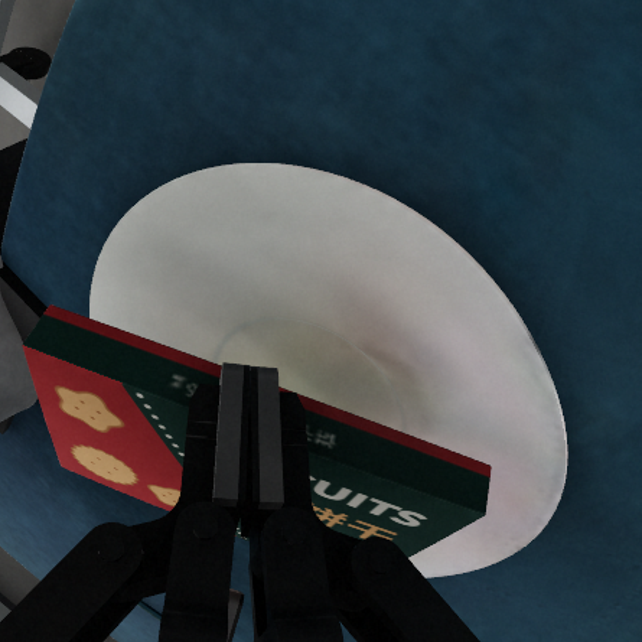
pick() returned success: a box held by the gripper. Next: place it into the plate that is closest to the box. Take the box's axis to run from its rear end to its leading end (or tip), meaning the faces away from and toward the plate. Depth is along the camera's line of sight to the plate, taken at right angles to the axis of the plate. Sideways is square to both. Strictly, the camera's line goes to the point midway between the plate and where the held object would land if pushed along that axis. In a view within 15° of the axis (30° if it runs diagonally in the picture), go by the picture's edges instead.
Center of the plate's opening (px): (297, 427)
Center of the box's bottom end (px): (243, 448)
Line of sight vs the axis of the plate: 50 degrees

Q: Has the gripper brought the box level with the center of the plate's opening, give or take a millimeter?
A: No
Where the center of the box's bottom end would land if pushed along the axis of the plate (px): (284, 391)

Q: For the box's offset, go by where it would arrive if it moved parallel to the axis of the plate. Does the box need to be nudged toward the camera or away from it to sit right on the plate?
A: Away from it

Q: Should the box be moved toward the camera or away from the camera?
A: away from the camera

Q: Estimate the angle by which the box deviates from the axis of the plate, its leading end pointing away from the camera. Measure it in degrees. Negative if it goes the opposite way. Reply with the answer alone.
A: -9

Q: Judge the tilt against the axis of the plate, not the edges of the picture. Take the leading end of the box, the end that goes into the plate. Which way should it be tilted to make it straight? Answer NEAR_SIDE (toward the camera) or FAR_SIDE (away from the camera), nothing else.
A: FAR_SIDE

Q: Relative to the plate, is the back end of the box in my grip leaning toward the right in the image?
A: Yes
